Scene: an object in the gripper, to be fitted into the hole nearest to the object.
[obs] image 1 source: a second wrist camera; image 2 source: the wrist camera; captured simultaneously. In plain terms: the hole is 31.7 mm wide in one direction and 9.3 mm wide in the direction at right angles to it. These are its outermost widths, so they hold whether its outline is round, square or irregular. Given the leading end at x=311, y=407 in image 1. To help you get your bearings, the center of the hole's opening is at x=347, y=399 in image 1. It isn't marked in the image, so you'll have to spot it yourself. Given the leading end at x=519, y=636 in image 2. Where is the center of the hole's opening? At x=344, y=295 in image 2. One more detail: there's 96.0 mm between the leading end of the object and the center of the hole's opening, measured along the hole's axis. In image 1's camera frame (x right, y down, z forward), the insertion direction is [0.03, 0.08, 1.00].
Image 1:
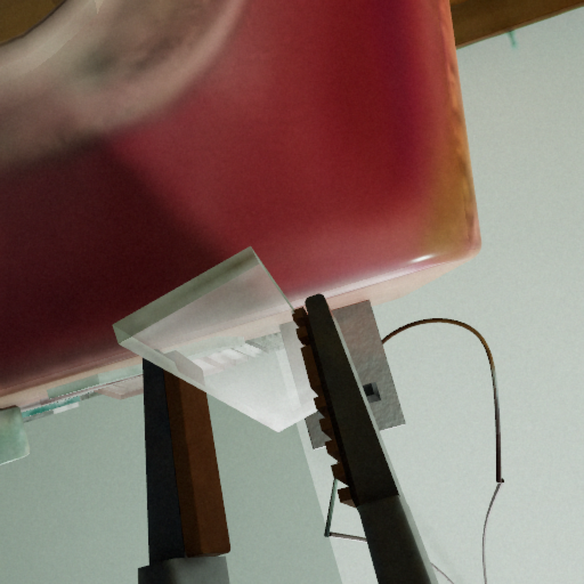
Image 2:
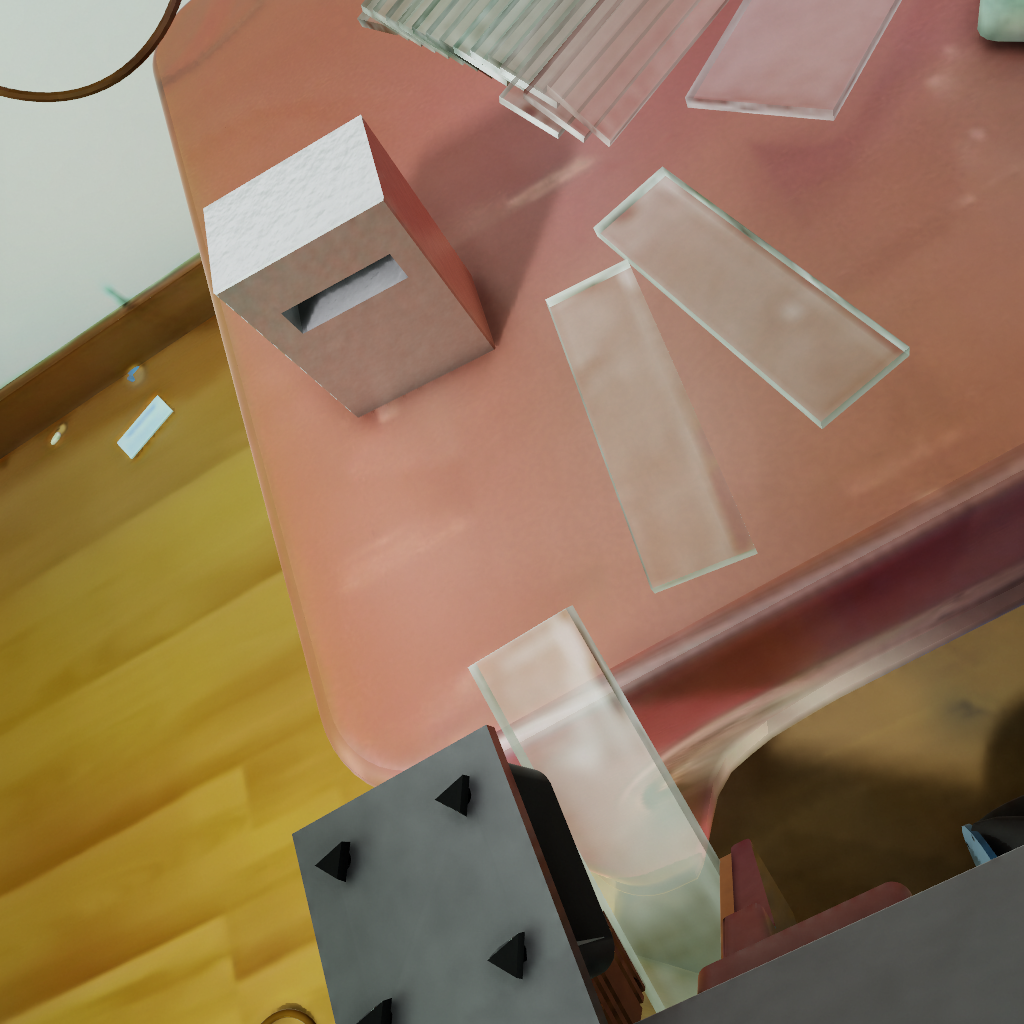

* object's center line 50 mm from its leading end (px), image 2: x=646, y=861
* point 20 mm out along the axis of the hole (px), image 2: x=358, y=355
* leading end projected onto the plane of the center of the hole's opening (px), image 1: x=310, y=380
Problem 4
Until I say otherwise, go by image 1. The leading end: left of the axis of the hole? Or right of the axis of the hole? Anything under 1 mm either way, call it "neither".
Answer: left
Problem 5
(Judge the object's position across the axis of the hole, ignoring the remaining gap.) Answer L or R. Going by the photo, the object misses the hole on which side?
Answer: L
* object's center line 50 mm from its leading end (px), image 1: x=263, y=365
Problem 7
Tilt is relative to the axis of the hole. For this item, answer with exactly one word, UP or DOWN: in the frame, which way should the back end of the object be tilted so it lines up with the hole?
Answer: DOWN
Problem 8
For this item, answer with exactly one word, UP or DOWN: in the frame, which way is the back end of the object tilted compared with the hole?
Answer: UP
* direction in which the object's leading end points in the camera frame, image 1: [0.26, 0.38, 0.89]
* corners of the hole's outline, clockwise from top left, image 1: x=313, y=399, x=375, y=381, x=381, y=400, x=319, y=417
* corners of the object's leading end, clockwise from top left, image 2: x=467, y=667, x=565, y=608, x=572, y=605, x=475, y=663
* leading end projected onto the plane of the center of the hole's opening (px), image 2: x=422, y=299
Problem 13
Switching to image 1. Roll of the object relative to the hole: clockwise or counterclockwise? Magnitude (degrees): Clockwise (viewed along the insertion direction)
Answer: counterclockwise, 13 deg
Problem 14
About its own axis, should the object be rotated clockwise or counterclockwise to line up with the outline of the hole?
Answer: clockwise
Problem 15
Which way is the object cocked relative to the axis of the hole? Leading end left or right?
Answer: right
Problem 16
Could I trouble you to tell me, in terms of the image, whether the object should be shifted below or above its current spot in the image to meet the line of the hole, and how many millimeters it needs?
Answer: Below, 9.1 mm
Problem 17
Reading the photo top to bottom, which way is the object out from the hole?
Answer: Toward the top
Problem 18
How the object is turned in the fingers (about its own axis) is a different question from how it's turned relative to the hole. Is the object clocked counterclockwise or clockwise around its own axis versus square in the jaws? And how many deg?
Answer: counterclockwise, 12 deg
